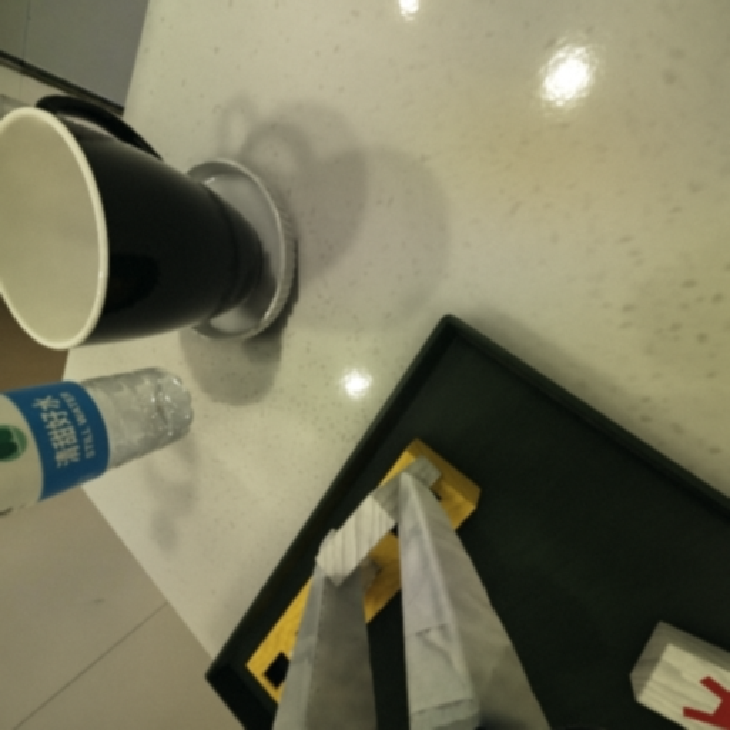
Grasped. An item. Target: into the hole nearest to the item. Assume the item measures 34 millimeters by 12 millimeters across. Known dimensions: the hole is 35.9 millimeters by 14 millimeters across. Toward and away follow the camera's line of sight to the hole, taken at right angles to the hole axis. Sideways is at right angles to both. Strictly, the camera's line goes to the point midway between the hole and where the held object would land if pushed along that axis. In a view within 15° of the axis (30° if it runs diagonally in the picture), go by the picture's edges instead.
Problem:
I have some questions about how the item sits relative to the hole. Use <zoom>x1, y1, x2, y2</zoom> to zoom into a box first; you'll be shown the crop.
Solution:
<zoom>290, 360, 540, 610</zoom>
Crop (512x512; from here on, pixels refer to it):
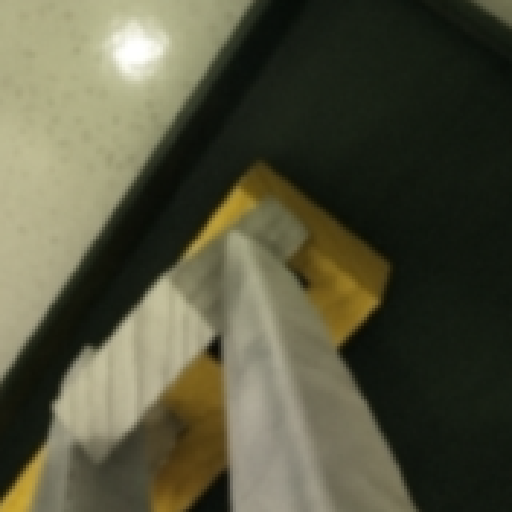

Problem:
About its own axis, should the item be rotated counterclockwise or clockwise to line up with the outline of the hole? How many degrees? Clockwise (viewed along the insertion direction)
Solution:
3° counterclockwise

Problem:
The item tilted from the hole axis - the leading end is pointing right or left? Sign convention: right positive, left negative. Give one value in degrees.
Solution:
5

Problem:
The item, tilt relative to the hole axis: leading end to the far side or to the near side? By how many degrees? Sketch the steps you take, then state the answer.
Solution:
If it were straight, the item would be seen about 35° from end-on
It's seen about 27° from end-on
Its tail end leans 35 - 27 = 8° to the near side, so its leading end points to the far side
Answer: 8° to the far side

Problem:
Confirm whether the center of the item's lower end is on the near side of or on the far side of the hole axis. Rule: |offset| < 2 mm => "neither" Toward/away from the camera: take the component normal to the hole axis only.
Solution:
Near side

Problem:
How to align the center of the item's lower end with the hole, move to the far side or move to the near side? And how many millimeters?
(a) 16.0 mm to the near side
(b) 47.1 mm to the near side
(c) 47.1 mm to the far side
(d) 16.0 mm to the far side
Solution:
d

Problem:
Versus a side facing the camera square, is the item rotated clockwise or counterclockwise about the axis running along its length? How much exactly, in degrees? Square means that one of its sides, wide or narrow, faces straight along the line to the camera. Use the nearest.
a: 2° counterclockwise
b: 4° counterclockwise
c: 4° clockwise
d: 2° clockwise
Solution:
b

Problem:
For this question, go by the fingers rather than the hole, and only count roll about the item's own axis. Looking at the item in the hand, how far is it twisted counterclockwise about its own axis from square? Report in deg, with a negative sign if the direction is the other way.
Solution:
12
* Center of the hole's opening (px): x=246, y=313
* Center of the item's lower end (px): x=245, y=263
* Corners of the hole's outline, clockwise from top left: x=262, y=244, x=312, y=285, x=231, y=379, x=187, y=338
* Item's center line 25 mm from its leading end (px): x=203, y=303
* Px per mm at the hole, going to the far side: 3.4
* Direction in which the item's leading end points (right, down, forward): [0.45, 0.00, 0.89]
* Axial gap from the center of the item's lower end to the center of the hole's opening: 6.3 mm
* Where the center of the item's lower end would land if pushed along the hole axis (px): x=254, y=250
